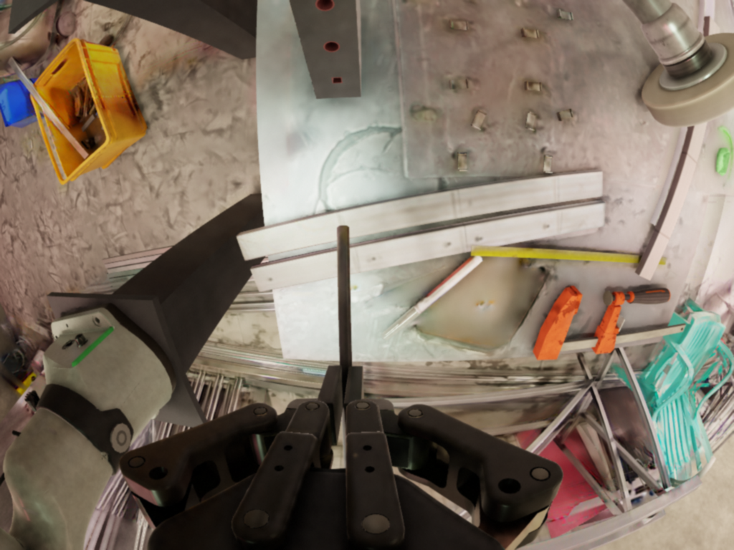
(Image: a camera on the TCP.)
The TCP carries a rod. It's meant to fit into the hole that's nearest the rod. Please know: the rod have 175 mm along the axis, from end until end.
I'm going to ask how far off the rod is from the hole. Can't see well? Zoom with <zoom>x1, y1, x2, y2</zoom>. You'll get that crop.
<zoom>150, 0, 520, 370</zoom>
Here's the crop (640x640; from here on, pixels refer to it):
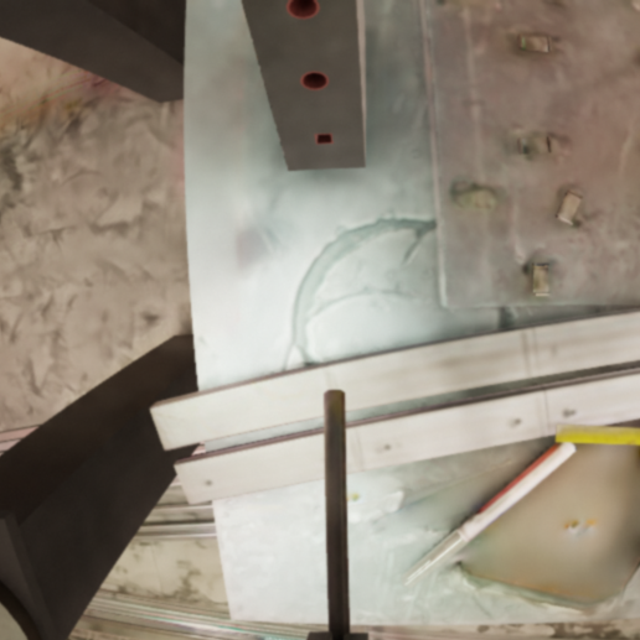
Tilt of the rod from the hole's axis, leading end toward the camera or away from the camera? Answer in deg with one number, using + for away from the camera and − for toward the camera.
-1
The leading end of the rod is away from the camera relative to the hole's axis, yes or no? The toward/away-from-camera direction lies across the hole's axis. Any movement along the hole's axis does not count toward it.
yes
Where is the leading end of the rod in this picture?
(334, 391)
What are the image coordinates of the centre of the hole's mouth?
(314, 80)
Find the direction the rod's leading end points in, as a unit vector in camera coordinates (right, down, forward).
[-0.02, -1.00, 0.05]
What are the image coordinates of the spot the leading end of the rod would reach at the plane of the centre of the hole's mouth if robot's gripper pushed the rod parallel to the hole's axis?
(339, 86)
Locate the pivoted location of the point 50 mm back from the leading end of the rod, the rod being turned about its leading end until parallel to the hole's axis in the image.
(335, 570)
